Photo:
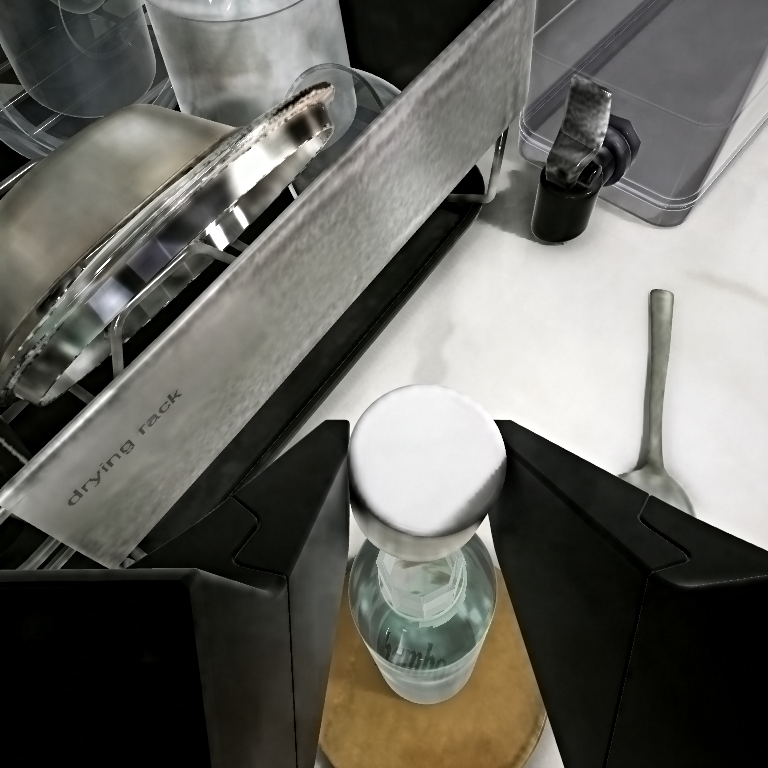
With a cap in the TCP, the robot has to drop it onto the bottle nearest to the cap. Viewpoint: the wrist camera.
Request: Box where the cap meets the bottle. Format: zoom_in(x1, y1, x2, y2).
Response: zoom_in(300, 360, 560, 620)
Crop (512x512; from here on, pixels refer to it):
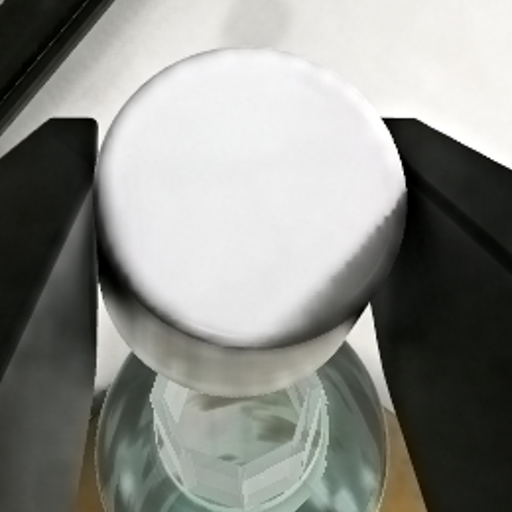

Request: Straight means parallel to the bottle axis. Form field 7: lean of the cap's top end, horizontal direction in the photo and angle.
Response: Right, 4.5°

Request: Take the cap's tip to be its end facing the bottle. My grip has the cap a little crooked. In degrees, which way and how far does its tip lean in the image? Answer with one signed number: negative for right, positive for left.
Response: 4.5°

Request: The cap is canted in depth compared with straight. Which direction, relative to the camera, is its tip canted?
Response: Away from the camera

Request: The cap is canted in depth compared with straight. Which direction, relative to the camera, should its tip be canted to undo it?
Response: Toward the camera

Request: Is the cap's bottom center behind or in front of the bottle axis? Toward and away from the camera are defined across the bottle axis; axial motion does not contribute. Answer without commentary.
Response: behind
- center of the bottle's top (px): (236, 391)
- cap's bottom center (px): (231, 260)
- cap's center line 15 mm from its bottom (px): (244, 210)
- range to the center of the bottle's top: 13.9 cm
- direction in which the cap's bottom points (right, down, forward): [-0.02, 0.40, 0.92]

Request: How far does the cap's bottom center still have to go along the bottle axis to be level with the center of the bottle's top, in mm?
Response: Can't tell exactly from nearly end-on: probably 19 to 34 mm. A side view would settle it.
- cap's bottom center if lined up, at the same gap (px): (230, 301)
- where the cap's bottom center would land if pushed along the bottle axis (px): (237, 356)
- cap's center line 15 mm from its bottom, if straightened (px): (227, 192)
